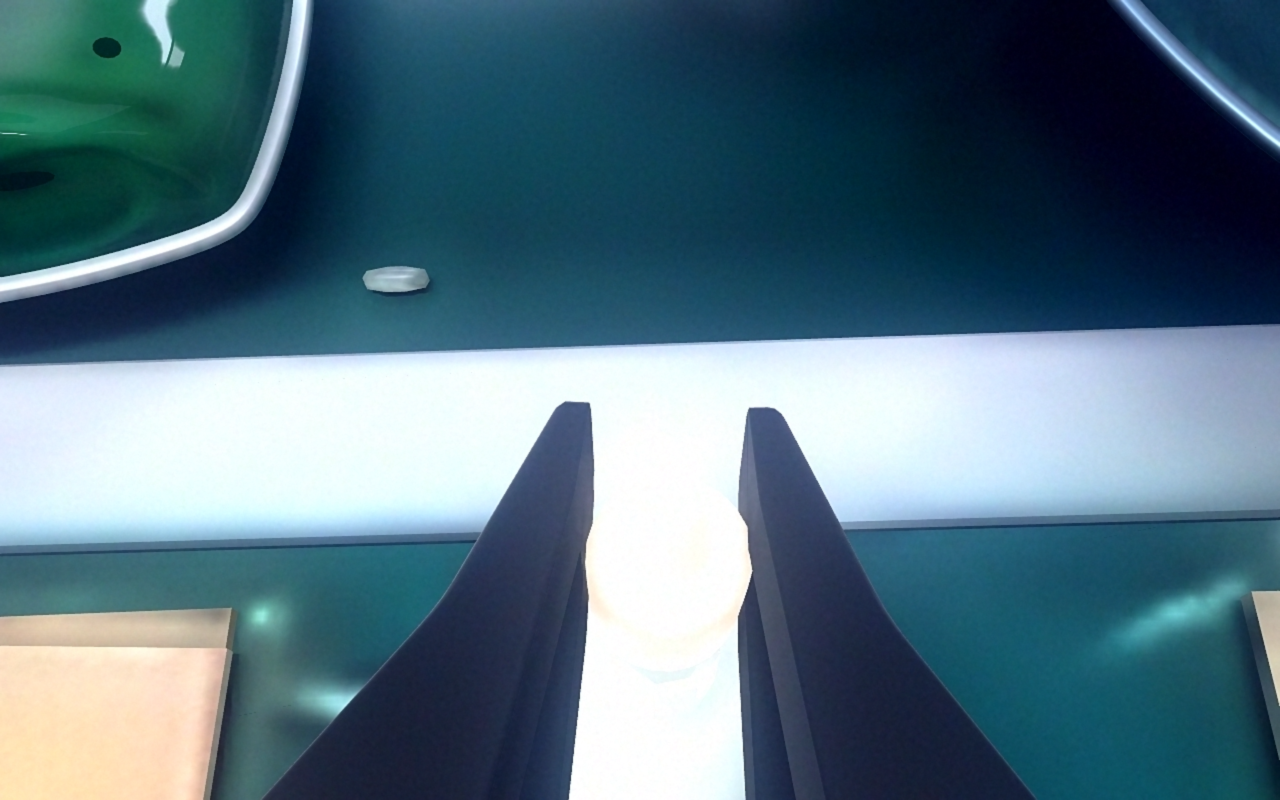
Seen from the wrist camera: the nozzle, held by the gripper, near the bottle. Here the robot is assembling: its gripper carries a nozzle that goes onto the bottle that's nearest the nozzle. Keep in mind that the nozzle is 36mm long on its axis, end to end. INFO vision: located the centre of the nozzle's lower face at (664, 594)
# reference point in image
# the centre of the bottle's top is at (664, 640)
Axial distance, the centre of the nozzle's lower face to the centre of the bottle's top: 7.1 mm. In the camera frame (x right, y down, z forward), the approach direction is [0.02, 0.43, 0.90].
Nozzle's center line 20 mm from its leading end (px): (664, 547)
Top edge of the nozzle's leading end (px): (663, 520)
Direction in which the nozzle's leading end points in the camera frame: [0.02, 0.40, 0.92]
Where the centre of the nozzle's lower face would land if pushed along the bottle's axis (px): (664, 610)
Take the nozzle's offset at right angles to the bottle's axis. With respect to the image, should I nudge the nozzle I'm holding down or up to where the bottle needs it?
down
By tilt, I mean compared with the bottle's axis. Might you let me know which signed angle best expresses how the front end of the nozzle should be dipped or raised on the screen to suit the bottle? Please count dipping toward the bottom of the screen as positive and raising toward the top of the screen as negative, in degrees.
+2.5°
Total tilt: 2.5 degrees
